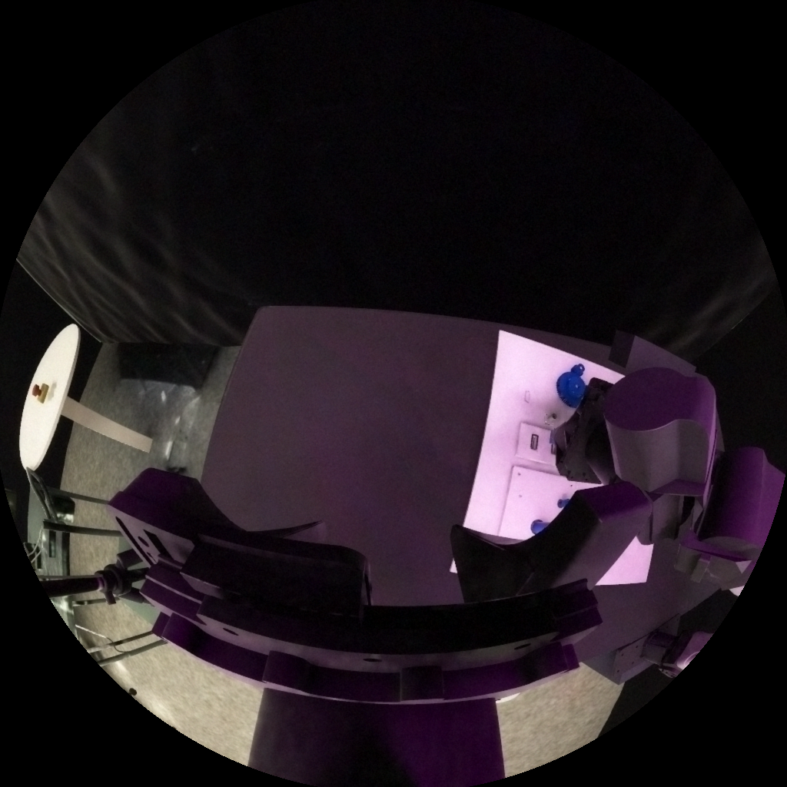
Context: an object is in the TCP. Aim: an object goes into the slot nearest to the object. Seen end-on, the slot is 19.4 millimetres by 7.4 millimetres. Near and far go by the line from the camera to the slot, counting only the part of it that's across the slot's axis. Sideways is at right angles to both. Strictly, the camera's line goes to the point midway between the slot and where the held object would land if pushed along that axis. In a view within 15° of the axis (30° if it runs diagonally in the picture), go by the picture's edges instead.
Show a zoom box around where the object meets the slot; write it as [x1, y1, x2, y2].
[490, 390, 590, 490]
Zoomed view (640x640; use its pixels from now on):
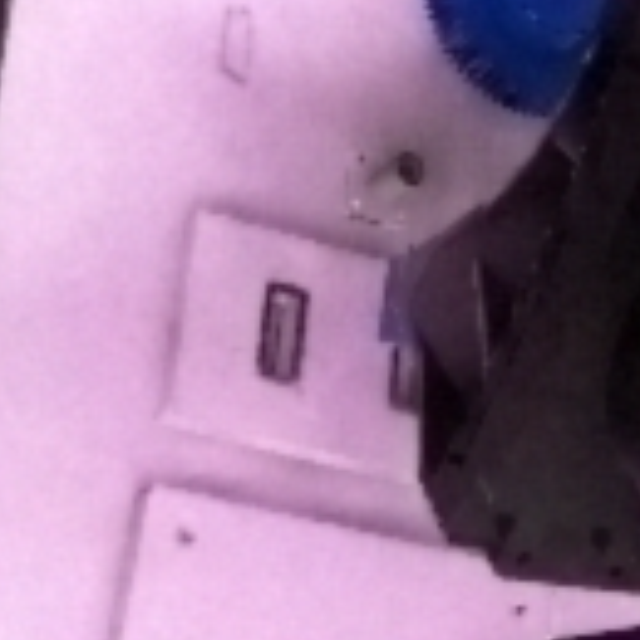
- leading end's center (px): (395, 301)
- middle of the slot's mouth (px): (282, 333)
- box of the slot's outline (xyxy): [263, 289, 300, 377]
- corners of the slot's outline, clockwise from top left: (273, 289), (300, 296), (291, 377), (263, 370)
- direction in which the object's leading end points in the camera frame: [0.06, 0.18, 0.98]
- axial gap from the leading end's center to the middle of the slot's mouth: 36.2 mm
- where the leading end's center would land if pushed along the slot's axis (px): (316, 343)
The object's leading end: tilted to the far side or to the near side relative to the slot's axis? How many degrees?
Hard to tell from this view: probably between 10.0 deg to the near side and 18.0 deg to the far side. A closer look or another angle would help.
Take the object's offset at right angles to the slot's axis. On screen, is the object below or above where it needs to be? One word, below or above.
below
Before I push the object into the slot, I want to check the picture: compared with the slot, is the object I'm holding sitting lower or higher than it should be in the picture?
lower
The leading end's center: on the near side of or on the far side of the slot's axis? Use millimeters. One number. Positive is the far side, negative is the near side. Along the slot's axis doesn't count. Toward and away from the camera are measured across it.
7.0
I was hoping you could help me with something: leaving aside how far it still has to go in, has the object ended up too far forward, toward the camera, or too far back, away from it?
back
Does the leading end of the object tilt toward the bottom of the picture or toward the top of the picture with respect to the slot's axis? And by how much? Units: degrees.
Unclear from this view: somewhere between 17.0 deg up and 12.0 deg down. A closer look or another angle would help.
